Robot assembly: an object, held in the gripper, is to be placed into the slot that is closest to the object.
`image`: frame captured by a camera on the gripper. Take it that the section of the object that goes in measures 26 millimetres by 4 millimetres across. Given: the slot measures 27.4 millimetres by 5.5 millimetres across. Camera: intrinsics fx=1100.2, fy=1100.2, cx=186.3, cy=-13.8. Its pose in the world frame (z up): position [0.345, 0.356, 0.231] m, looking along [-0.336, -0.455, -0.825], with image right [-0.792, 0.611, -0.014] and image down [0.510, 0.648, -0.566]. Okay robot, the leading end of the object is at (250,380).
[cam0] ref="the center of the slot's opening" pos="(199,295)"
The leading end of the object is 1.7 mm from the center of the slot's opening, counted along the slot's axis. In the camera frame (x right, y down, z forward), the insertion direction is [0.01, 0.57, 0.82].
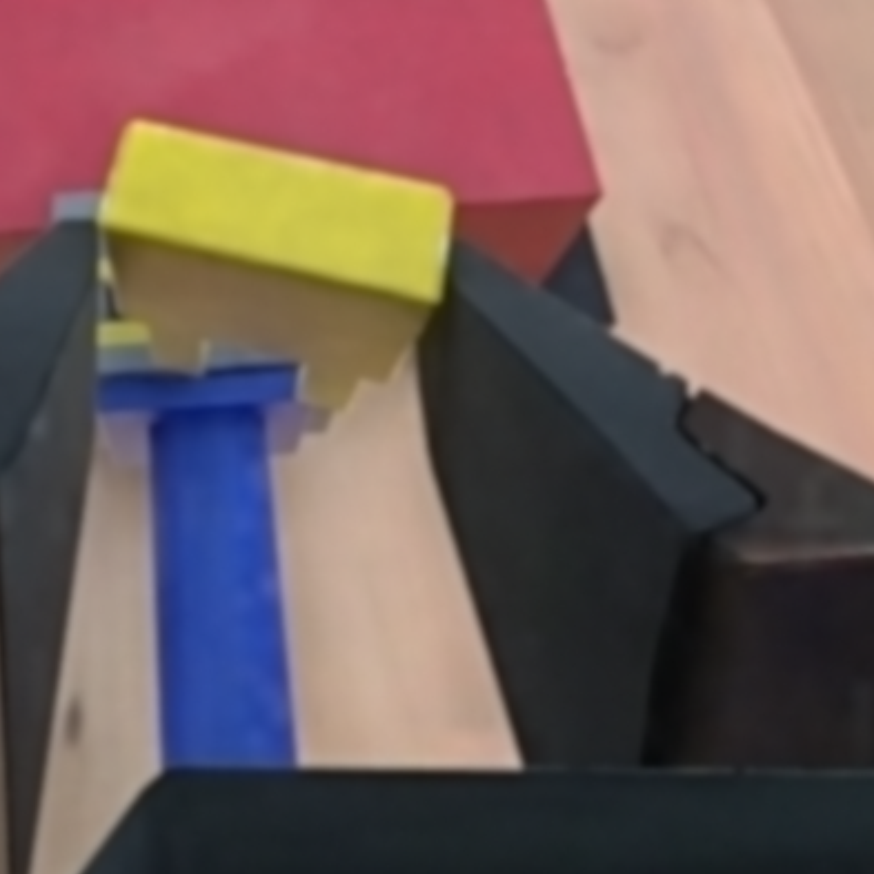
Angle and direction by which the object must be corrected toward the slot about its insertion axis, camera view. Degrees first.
17° counterclockwise
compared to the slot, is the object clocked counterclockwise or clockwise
clockwise
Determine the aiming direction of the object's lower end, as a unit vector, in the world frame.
[-0.01, -0.02, -1.00]
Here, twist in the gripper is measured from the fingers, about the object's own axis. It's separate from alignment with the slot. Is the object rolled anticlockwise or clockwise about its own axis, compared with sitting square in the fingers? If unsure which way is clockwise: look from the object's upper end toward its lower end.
Clockwise
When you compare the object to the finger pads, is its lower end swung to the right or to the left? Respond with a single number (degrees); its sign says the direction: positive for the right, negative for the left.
1
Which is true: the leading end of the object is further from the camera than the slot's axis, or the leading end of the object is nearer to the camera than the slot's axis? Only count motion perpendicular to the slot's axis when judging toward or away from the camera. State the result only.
Nearer
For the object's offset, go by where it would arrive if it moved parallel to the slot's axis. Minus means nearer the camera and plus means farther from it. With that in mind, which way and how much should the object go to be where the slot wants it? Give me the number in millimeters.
+12 mm
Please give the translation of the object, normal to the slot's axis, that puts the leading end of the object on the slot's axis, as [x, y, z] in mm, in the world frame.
[-2.1, -13.8, 0.0]
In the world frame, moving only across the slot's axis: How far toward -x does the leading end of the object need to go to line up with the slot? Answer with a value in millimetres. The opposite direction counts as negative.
2
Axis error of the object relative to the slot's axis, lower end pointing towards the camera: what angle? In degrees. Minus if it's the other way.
-1
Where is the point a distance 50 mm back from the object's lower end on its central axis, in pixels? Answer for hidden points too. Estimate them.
(269,249)
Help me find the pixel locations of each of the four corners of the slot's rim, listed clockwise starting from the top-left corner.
(99,278), (297,266), (303,312), (100,325)
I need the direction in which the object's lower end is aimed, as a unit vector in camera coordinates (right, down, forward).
[0.01, 0.55, 0.83]
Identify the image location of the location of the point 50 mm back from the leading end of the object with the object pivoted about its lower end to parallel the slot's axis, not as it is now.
(267,240)
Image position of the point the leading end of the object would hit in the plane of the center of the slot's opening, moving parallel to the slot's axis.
(250,383)
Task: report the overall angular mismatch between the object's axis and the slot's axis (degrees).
1 degree
